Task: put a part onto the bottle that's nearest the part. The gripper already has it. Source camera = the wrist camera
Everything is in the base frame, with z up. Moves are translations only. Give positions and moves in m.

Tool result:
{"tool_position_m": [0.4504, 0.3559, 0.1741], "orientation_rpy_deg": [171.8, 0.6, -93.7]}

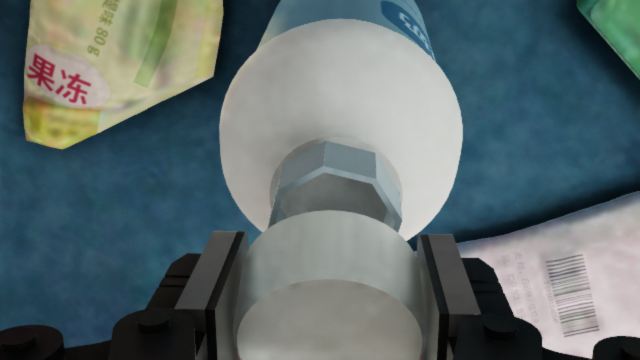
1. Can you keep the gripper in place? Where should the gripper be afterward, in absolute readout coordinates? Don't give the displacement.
[0.4504, 0.3559, 0.1741]
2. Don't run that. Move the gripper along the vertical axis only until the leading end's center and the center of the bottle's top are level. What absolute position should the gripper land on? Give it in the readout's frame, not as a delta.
[0.4504, 0.3559, 0.1564]
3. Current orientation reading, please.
[171.8, 0.6, -93.7]
